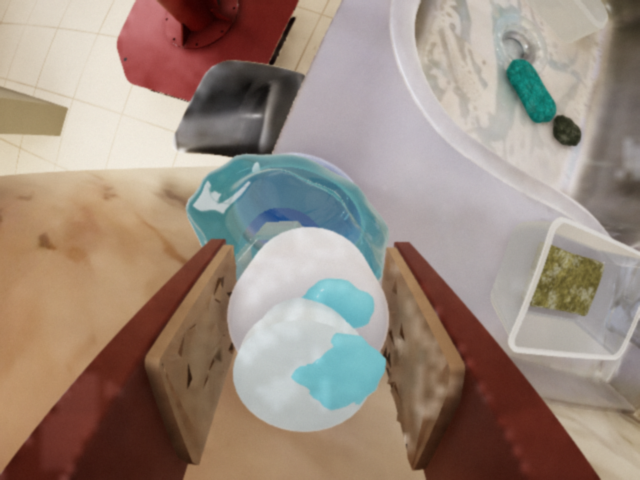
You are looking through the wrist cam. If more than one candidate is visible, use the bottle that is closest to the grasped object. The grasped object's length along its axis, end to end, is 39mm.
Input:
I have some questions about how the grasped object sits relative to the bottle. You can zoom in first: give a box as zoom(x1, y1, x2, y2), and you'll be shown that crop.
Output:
zoom(210, 170, 450, 410)
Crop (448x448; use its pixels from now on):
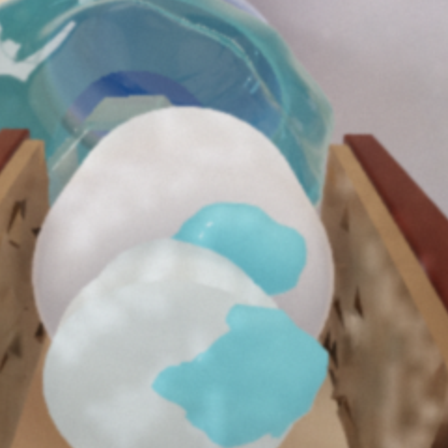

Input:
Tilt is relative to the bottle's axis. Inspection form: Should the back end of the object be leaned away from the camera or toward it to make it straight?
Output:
The back end should be leaned 2° away from the camera.

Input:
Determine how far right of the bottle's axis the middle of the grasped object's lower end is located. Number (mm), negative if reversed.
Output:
9

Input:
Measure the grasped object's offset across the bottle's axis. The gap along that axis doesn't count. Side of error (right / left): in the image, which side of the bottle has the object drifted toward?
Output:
Right
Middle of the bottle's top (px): x=123, y=202
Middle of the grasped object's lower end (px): x=185, y=224
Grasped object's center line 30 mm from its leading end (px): x=180, y=339
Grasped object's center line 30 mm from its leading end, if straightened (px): x=177, y=351
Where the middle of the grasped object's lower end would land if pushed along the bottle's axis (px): x=186, y=206
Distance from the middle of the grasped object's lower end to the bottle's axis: 9 mm
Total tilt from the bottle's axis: 2°
